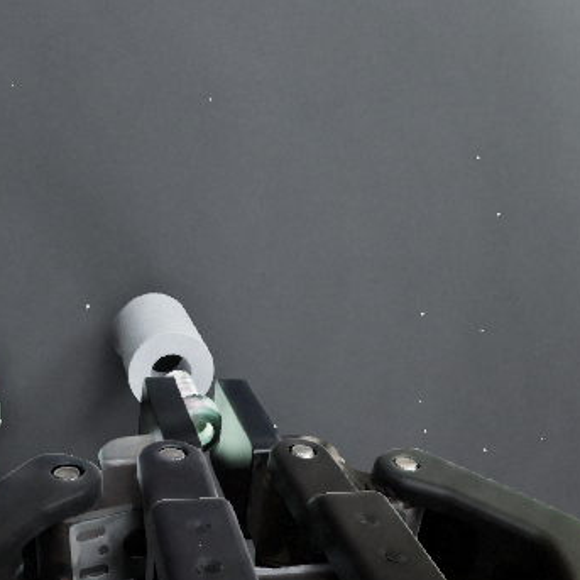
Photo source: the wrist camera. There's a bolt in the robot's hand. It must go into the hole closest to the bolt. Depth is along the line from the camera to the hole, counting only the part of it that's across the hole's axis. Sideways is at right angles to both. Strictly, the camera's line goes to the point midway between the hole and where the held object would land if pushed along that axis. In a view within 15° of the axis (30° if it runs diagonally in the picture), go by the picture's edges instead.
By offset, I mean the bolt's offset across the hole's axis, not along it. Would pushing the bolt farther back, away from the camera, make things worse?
Yes

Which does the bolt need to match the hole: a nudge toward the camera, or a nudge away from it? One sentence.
It needs a nudge toward the camera.

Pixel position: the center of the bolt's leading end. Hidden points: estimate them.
(176, 383)

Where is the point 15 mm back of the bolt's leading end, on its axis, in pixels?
(190, 413)

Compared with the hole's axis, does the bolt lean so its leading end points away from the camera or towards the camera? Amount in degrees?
6° towards

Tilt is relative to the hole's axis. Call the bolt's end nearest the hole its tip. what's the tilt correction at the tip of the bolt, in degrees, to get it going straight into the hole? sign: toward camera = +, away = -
-6°

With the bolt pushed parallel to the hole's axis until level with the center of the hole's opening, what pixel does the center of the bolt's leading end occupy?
(175, 381)

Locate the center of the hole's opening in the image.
(171, 373)

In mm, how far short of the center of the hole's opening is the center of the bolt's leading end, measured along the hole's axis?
2 mm
